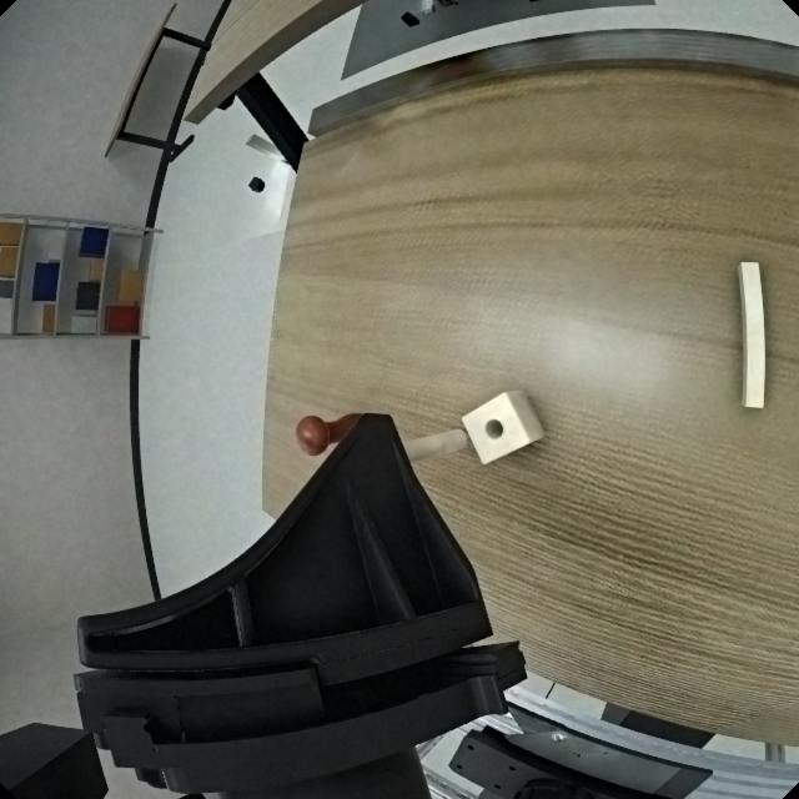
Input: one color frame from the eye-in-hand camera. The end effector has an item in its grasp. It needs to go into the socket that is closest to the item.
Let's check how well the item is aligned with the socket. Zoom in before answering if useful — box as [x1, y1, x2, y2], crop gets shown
[390, 320, 540, 470]
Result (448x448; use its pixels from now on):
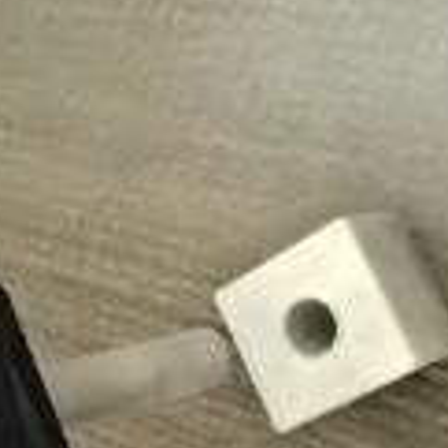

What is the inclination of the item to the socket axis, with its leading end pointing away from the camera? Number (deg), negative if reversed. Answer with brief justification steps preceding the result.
Leading end at (208, 356)
20 mm back along its center line: (107, 383)
If it were straight, that would be at (134, 377)
The difference has a component of 30.7 px away from the camera
At about 6.09 px/mm, that's 30.7 / 6.09 = 5.0 mm
Its back end leans asin(5.0 / 20) = 14° that way, so its leading end points toward the camera
=> -14
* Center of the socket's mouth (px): (309, 328)
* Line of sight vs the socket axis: 25 deg
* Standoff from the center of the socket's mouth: 36.1 mm
